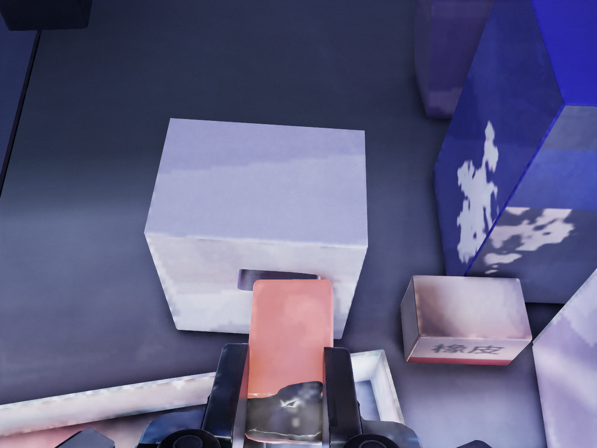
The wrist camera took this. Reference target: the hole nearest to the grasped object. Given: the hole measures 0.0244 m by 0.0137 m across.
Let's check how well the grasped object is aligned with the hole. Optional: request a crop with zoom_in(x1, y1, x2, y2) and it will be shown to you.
zoom_in(170, 138, 480, 448)
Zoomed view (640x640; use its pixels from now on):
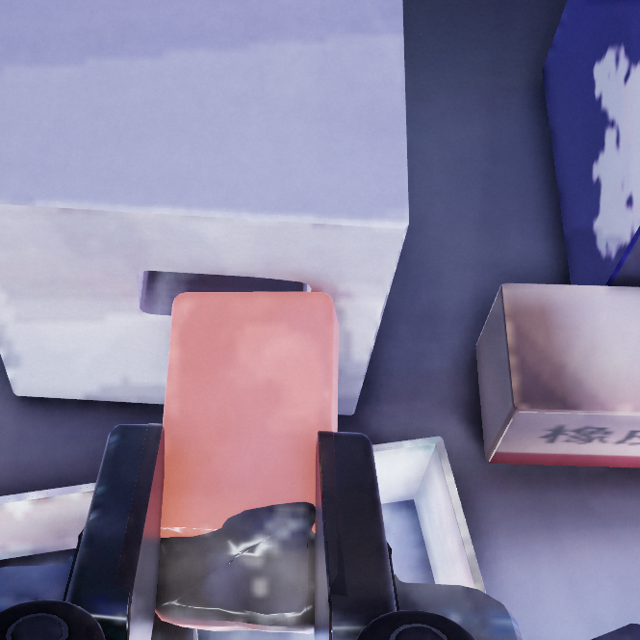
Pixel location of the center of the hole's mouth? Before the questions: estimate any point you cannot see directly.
(223, 298)
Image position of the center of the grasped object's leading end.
(257, 302)
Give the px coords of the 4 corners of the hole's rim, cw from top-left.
(136, 269), (312, 280), (305, 324), (140, 314)
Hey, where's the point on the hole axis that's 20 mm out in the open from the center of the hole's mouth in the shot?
(214, 432)
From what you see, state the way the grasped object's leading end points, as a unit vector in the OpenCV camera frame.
[0.04, -0.89, 0.45]
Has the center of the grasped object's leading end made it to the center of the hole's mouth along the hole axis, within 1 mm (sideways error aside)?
yes
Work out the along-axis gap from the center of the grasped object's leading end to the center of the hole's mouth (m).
0.001
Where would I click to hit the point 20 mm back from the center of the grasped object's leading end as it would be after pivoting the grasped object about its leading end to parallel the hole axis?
(250, 437)
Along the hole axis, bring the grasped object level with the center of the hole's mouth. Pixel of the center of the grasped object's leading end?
(257, 295)
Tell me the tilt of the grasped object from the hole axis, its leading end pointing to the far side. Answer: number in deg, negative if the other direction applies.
-7
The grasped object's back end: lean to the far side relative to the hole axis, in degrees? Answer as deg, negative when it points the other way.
7
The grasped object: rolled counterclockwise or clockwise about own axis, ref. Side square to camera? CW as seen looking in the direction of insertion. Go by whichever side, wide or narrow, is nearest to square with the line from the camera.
counterclockwise
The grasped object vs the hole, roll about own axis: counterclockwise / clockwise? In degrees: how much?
10 degrees counterclockwise
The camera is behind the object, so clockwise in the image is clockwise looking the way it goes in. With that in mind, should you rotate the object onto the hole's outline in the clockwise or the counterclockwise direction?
Rotate it in the clockwise direction.
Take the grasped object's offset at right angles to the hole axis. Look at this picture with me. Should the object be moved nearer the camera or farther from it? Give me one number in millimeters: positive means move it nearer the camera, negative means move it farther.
-1 mm
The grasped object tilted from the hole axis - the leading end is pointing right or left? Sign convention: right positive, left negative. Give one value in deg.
0
